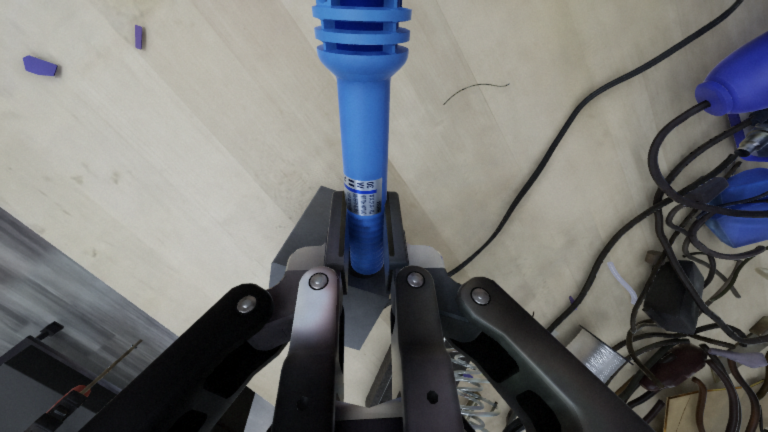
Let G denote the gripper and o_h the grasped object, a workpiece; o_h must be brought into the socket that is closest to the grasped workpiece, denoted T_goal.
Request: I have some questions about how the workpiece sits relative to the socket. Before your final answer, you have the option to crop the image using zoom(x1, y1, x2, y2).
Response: zoom(320, 140, 500, 320)
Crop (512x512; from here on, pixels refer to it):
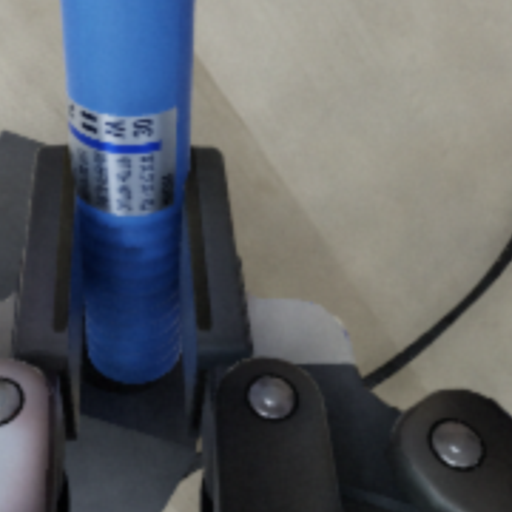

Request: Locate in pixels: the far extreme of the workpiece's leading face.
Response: (147, 312)

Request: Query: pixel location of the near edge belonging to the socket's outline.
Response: (95, 388)

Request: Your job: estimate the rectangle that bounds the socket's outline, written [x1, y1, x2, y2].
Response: [55, 301, 171, 394]

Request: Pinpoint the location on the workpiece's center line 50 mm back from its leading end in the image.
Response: (129, 103)

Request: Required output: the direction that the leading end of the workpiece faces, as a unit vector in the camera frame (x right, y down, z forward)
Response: [-0.03, 0.77, 0.64]

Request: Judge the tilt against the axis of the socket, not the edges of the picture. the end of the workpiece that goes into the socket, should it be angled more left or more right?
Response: left

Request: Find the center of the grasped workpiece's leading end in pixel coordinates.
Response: (134, 346)

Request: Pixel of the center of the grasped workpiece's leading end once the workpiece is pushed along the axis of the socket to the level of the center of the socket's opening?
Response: (130, 357)

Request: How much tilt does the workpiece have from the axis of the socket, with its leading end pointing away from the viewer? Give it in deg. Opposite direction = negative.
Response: 7

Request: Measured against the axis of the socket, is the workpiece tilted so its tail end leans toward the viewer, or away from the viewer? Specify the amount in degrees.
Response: toward, 7°

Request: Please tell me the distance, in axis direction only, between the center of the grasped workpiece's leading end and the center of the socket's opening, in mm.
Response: 3.1 mm

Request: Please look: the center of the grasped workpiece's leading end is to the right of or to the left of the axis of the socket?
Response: right

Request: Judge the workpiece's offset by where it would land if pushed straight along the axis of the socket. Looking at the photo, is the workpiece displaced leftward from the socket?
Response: No

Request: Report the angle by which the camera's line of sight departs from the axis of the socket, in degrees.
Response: 44°

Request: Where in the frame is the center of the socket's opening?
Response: (114, 345)

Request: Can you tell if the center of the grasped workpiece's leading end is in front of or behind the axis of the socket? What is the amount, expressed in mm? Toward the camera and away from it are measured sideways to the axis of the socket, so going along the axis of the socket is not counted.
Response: in front, 1.4 mm

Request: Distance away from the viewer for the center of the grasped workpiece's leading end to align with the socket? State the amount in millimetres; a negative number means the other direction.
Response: 1.4
